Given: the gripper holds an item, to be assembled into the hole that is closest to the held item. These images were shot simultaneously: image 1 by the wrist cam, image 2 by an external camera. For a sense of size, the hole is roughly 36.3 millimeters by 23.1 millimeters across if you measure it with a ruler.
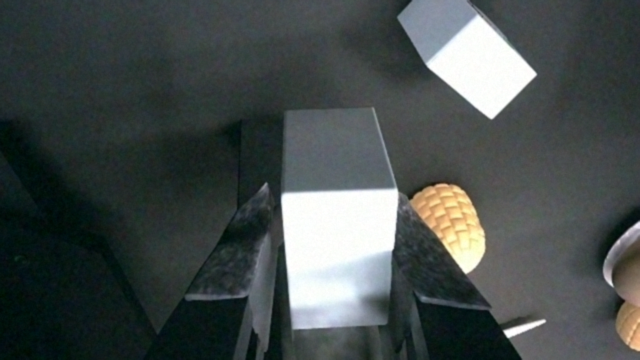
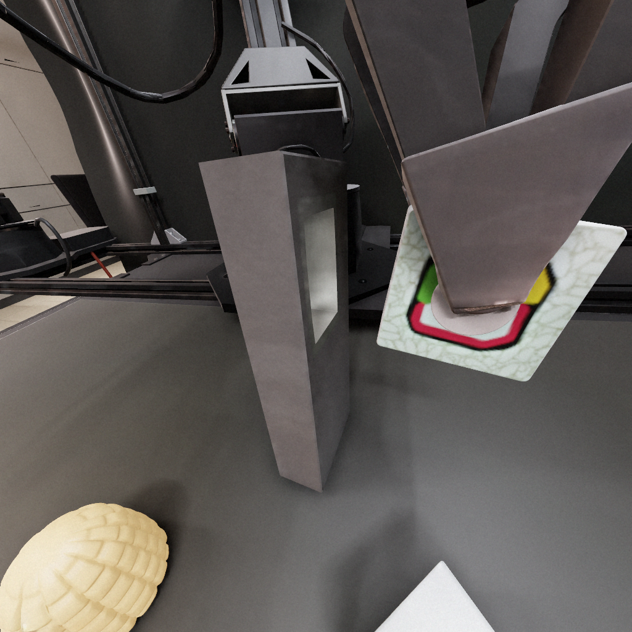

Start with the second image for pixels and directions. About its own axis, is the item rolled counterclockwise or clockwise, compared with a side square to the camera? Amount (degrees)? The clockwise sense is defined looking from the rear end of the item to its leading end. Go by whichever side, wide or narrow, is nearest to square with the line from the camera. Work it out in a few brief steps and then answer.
Across its leading end, its midline runs from (379, 327) to (409, 204)
Square to the camera, that would run from (378, 333) to (408, 206)
So it's rolled about 16° counterclockwise
=> counterclockwise, 16°

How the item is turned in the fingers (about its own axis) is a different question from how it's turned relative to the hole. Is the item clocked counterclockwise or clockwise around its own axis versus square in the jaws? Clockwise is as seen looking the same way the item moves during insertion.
counterclockwise

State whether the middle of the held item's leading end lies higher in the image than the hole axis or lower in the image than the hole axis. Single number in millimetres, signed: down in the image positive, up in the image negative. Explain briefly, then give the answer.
Leading end at (392, 273), hole at (324, 275)
Gap along the axis ≈ 19.8 mm
Pushed straight in, it lands at (325, 270)
Its miss has a component of 6.0 px up in the image
Scale that way ≈ 3.31 px/mm
Offset = 6.0 / 3.31 = 1.8 mm
=> -1.8

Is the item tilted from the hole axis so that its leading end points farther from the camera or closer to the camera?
closer

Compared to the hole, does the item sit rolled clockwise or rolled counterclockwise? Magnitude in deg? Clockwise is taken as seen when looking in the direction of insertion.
clockwise, 3°

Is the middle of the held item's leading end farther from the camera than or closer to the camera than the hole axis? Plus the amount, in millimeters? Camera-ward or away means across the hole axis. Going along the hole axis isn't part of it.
farther, 0.5 mm

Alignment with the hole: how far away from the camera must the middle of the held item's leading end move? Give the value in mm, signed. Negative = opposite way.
-0.5

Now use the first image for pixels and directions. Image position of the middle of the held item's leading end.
(334, 272)

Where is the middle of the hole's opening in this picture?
(332, 312)

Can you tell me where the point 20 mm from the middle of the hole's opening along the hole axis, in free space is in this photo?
(338, 266)

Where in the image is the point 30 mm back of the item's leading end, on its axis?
(333, 169)

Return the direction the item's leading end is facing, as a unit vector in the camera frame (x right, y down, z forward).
[0.02, 0.83, 0.56]

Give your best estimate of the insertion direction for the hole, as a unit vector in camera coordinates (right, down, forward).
[-0.05, 0.74, 0.67]

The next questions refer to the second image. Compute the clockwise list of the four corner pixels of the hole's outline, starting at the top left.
(302, 217), (334, 207), (337, 311), (314, 345)

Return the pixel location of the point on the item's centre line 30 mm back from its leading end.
(517, 295)

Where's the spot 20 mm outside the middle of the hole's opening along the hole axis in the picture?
(392, 280)

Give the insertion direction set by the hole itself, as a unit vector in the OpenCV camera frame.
[-0.92, -0.12, 0.37]

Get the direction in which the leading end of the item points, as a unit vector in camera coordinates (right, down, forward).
[-0.94, -0.22, 0.25]

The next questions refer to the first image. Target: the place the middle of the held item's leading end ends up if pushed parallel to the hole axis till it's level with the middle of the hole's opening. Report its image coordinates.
(329, 317)
